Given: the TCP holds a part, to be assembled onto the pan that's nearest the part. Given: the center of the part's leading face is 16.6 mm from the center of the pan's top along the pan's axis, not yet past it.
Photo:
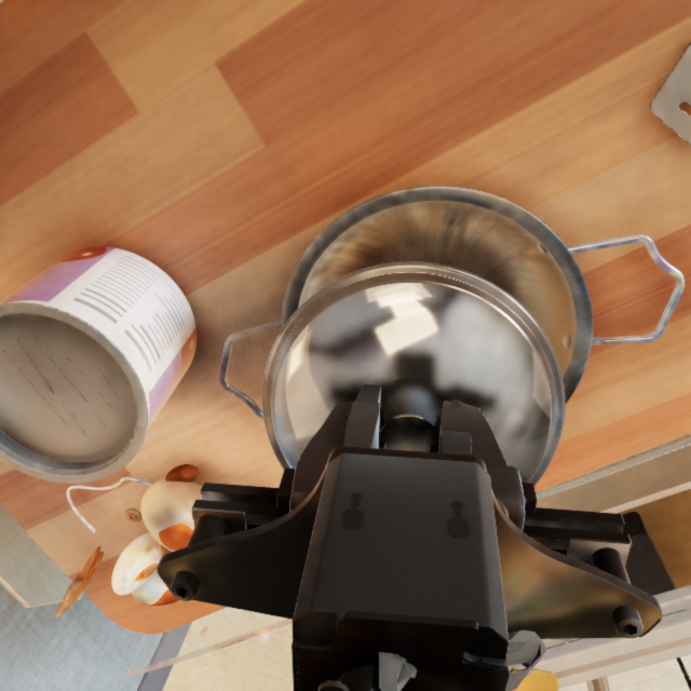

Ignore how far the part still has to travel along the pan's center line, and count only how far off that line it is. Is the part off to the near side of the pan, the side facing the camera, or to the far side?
far
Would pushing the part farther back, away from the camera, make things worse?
Yes
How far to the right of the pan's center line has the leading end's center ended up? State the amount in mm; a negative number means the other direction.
-6.2
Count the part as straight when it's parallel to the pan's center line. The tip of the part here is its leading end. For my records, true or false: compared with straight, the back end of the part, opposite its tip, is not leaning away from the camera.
True
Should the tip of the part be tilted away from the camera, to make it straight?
No
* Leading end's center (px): [410, 407]
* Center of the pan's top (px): [432, 339]
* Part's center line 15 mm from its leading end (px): [408, 429]
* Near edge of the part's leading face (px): [414, 260]
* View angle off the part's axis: 24.2°
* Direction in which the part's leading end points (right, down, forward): [0.11, -0.33, 0.94]
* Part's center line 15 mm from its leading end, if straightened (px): [408, 435]
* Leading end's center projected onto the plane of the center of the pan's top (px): [411, 380]
